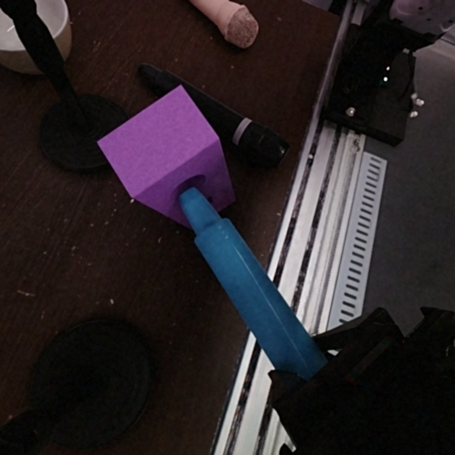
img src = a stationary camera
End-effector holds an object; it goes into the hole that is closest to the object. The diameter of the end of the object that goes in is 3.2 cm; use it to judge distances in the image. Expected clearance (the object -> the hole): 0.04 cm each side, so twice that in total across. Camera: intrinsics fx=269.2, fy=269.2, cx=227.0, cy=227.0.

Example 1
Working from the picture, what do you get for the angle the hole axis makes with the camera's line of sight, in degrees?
70 deg

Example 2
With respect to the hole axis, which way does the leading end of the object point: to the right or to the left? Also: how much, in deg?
0 deg

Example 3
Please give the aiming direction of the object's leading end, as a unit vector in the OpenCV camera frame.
[-0.55, -0.81, 0.18]

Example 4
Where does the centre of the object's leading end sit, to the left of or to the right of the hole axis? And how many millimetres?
left, 3 mm

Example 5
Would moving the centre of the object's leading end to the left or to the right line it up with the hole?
right

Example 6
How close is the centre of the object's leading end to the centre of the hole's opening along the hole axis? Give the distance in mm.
1 mm

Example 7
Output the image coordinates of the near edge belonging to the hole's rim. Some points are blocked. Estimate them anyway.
(183, 181)

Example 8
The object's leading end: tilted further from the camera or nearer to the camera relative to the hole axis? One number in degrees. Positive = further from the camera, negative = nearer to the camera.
+1

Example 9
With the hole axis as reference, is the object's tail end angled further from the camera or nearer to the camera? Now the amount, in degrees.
nearer, 1 deg

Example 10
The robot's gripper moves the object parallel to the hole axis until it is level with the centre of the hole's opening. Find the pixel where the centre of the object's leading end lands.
(186, 192)

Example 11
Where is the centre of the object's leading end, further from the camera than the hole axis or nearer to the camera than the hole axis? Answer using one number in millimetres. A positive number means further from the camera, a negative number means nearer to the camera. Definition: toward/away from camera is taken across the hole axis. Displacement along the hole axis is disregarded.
+6

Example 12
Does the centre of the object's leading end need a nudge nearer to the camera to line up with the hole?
yes

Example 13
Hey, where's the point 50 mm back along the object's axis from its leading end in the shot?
(221, 245)

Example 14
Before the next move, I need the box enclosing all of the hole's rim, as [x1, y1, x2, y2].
[169, 174, 206, 200]

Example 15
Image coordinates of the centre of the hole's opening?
(188, 188)

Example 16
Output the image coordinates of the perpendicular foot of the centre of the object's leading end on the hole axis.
(188, 189)

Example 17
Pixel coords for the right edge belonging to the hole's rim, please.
(205, 176)

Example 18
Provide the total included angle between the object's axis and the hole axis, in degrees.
1 deg
